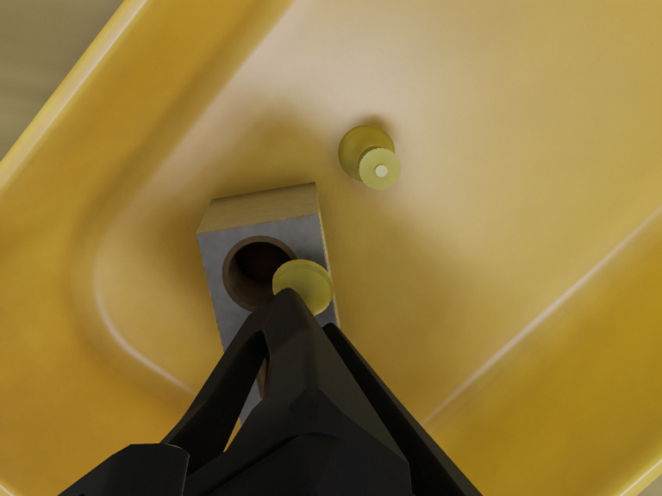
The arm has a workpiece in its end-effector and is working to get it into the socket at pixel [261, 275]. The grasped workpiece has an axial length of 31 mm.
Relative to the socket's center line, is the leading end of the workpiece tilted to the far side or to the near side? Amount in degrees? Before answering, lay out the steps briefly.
If it were straight, the workpiece would be seen about 21° from end-on
It's seen about 41° from end-on
Its back end leans 41 - 21 = 20° to the far side, so its leading end points to the near side
Answer: Near side, 20 deg
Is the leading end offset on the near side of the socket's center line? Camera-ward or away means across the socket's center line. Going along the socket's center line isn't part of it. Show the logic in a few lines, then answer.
Leading end at (303, 284), socket at (261, 275)
Gap along the axis ≈ 7.6 mm
Pushed straight in, it lands at (303, 273)
Its miss has a component of 3.7 px to the near side
Scale that way ≈ 3.49 px/mm
Offset = 3.7 / 3.49 = 1.1 mm
Answer: Yes
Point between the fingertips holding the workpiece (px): (293, 321)
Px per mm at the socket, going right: 3.8
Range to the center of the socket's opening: 19.2 cm
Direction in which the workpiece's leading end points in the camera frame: [0.06, -0.61, 0.79]
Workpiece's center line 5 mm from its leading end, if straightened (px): (303, 291)
